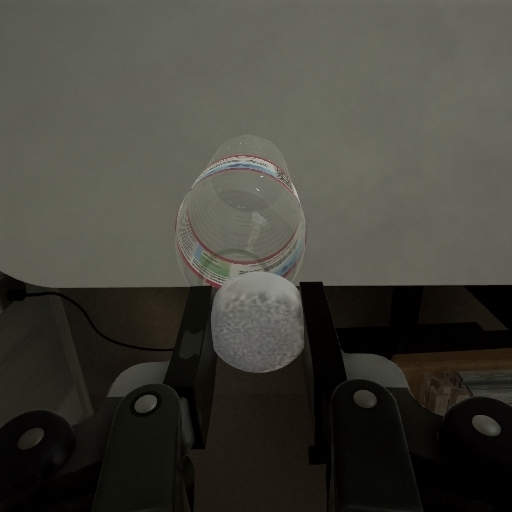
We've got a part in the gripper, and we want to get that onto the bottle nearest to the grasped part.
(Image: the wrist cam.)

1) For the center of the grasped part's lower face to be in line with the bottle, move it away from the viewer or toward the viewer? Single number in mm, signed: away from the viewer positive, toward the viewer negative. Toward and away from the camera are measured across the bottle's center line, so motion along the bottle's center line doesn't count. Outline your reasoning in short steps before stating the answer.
Leading end at (258, 312), bottle at (232, 297)
Gap along the axis ≈ 16.8 mm
Pushed straight on, it lands at (258, 284)
Its miss has a component of 14.2 px toward the viewer
Scale that way ≈ 2.49 px/mm
Offset = 14.2 / 2.49 = 5.7 mm
Final answer: 5.7
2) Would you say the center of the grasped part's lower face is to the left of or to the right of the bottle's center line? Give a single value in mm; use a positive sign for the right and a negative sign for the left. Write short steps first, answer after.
Leading end at (258, 312), bottle at (232, 297)
Gap along the axis ≈ 16.8 mm
Pushed straight on, it lands at (258, 284)
Its miss has a component of 24.9 px to the right
Scale that way ≈ 2.89 px/mm
Offset = 24.9 / 2.89 = 8.6 mm
Final answer: 8.6
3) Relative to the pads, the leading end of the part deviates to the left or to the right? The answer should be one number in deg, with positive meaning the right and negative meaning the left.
0
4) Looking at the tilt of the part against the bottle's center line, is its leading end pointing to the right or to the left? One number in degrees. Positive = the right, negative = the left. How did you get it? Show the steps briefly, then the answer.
Leading end at (258, 312)
10 mm back along its center line: (258, 332)
If it were straight, that would be at (258, 332)
The difference has a component of 0.2 px to the left
At about 3.6 px/mm, that's 0.2 / 3.6 = 0.1 mm
Its back end leans asin(0.1 / 10) = 1° that way, so its leading end points to the right
Final answer: 1
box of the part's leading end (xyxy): [211, 270, 305, 350]
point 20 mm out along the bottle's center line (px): (228, 332)
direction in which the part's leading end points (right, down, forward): [0.02, -0.42, 0.91]
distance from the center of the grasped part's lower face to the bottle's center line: 10.3 mm
